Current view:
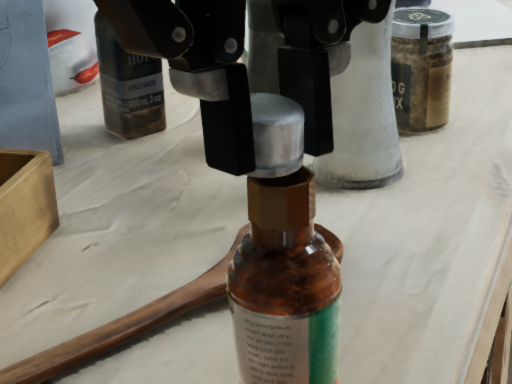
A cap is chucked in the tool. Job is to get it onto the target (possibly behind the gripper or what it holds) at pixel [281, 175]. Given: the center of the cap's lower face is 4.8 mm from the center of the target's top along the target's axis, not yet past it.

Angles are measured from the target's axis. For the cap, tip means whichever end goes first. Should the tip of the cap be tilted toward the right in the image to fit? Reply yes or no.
yes
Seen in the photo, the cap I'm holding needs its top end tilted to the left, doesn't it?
Yes
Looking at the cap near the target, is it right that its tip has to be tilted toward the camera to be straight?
Yes
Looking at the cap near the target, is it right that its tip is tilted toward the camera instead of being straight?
No
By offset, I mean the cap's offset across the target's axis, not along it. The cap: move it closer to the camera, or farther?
Closer
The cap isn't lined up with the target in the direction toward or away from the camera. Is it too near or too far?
Too far
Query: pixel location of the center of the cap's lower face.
(261, 159)
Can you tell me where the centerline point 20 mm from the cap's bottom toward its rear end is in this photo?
(265, 107)
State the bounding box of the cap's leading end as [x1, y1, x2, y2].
[220, 141, 303, 178]
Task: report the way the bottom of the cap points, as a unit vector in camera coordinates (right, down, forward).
[-0.06, 0.88, 0.47]
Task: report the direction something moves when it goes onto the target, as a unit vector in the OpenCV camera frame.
[0.03, 0.91, 0.41]
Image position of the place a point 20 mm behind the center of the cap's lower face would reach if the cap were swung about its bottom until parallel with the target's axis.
(260, 105)
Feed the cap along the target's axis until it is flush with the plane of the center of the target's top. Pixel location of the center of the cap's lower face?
(262, 171)
